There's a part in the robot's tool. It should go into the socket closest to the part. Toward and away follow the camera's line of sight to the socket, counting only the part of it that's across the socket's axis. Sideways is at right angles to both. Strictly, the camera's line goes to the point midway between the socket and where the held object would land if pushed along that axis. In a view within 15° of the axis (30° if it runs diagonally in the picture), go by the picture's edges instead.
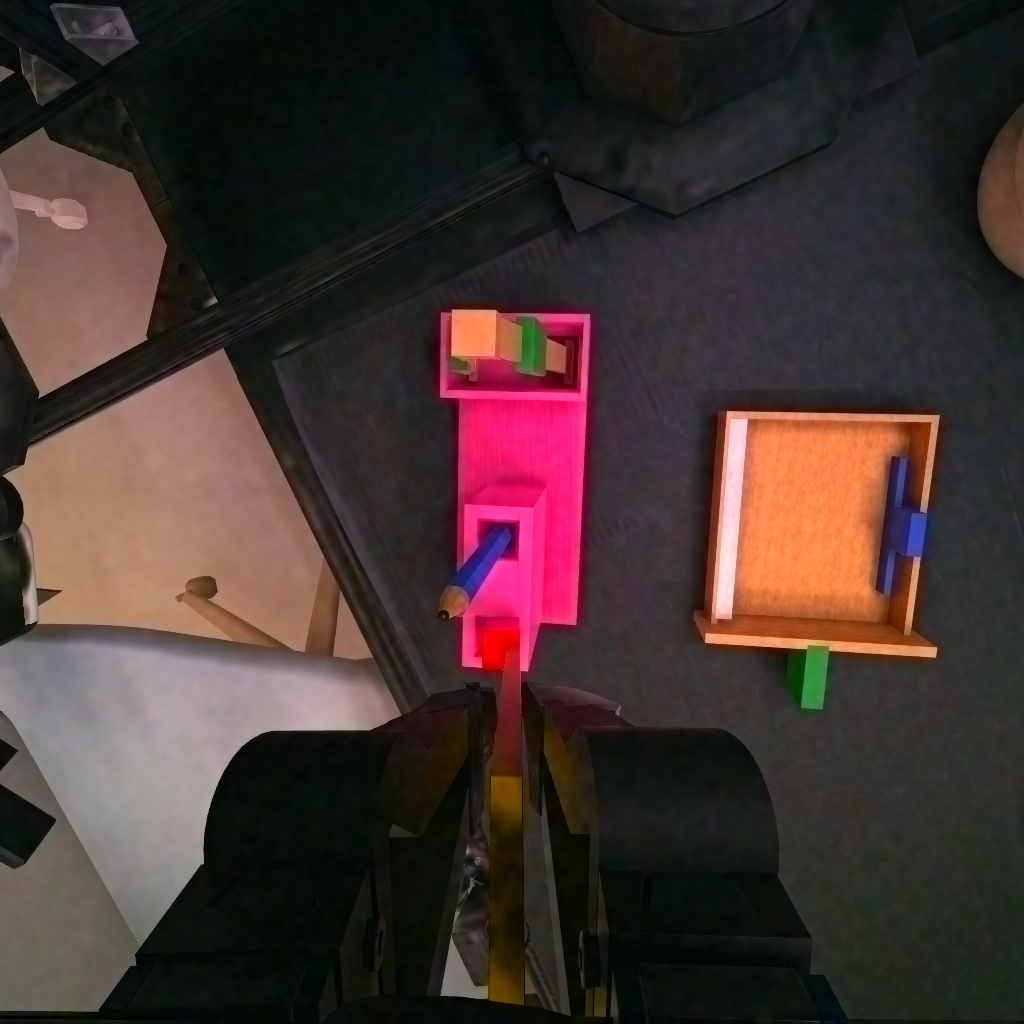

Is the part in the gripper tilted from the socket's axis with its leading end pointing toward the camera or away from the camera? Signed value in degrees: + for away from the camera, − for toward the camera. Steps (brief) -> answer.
If it were straight, the part would be seen about 22° from end-on
It's seen about 7° from end-on
Its back end leans 22 - 7 = 15° toward the camera, so its leading end points away from the camera
So: +15
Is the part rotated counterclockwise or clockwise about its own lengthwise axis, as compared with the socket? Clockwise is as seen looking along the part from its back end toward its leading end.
Counterclockwise
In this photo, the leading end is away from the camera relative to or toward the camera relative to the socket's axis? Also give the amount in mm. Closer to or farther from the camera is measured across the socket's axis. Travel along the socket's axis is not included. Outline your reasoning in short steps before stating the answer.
Leading end at (504, 632), socket at (495, 637)
Gap along the axis ≈ 5.6 mm
Pushed straight in, it lands at (506, 628)
Its miss has a component of 12.1 px toward the camera
Scale that way ≈ 1.88 px/mm
Offset = 12.1 / 1.88 = 6.4 mm
So: Toward, 6.4 mm
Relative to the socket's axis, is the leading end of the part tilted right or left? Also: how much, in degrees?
Left, 1 degree
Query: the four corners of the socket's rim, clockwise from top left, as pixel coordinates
(474, 614), (517, 617), (516, 659), (473, 656)
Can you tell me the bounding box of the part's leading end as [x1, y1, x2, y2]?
[489, 617, 519, 648]
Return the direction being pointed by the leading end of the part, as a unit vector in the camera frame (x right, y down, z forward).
[0.01, 0.08, 1.00]
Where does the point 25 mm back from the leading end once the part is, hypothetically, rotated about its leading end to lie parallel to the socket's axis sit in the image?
(496, 652)
